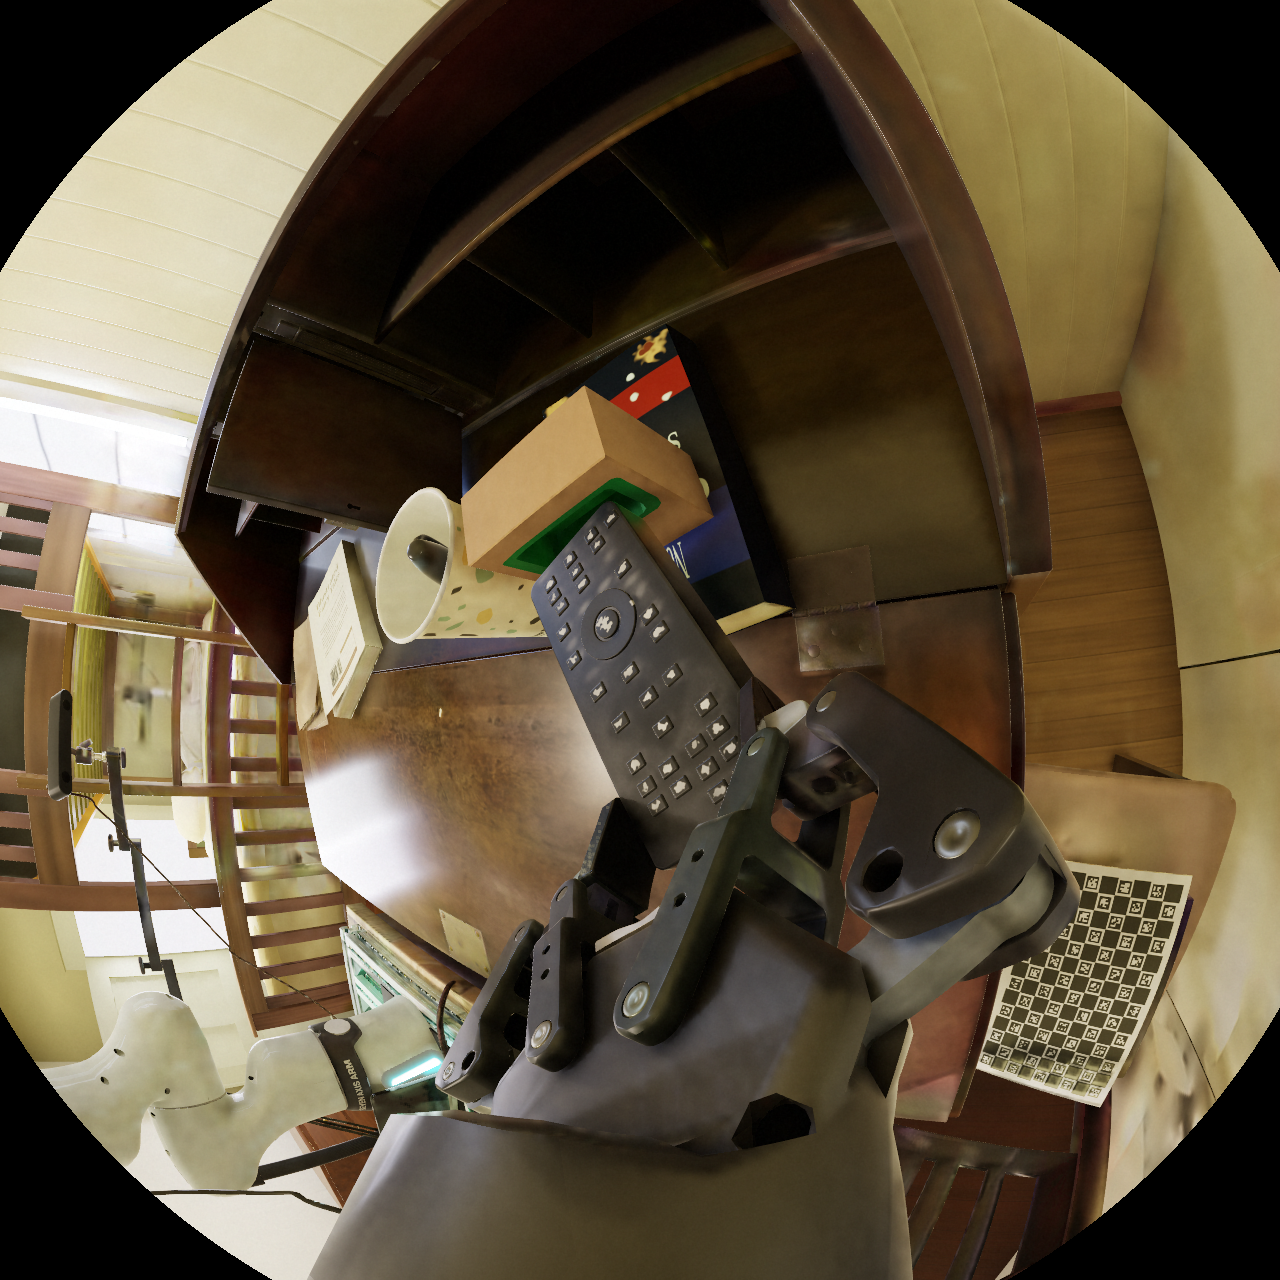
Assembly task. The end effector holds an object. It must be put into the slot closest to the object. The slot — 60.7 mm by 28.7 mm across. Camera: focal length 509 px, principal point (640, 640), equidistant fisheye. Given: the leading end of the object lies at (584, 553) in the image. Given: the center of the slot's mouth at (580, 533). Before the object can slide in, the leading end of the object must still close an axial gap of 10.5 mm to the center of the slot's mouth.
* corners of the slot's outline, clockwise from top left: (513, 558), (608, 487), (650, 508), (557, 570)
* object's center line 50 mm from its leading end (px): (630, 635)
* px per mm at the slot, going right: 2.2
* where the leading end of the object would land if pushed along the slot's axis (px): (579, 533)
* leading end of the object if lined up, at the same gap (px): (584, 553)
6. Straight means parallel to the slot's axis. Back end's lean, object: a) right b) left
a
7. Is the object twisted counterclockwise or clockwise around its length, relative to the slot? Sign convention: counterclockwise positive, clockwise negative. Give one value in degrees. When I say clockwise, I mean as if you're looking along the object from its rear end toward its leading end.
-2
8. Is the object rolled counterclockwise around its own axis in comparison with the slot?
no
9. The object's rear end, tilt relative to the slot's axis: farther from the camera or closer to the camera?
closer
